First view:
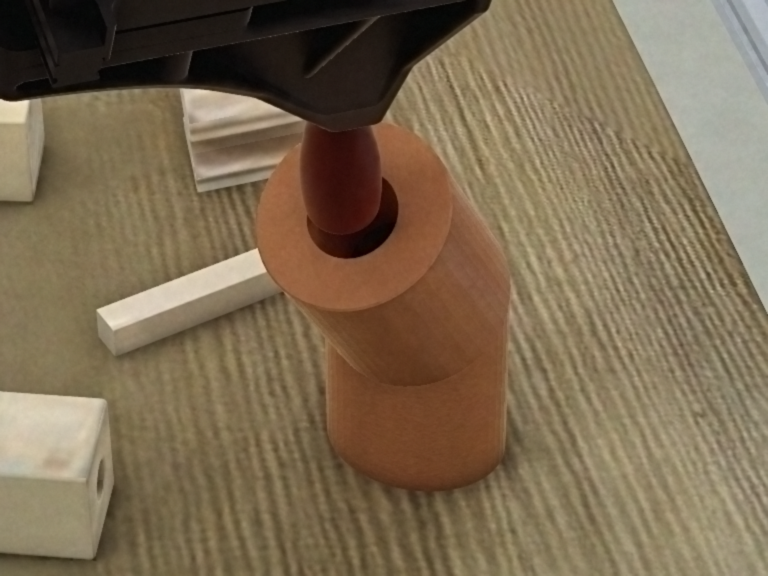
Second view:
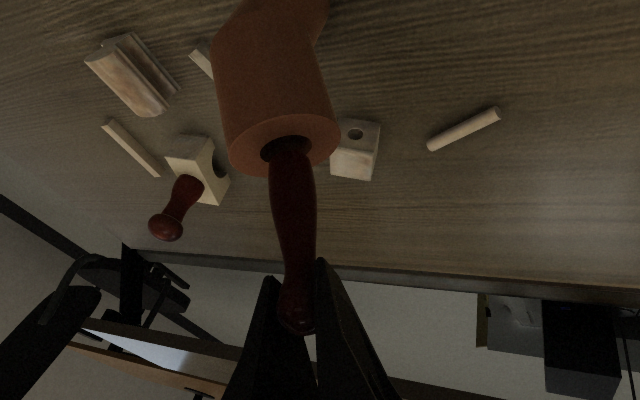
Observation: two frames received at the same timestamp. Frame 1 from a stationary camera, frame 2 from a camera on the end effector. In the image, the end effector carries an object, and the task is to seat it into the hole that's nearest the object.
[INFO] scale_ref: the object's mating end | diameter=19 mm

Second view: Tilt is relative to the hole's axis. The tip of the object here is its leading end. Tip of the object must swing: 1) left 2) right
1

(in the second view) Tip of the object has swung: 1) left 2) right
2

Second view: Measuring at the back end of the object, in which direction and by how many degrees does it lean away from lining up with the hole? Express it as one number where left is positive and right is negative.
+6°

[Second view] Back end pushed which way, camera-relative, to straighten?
Away from the camera.

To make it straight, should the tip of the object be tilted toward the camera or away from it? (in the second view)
The tip should be tilted 16° toward the camera.
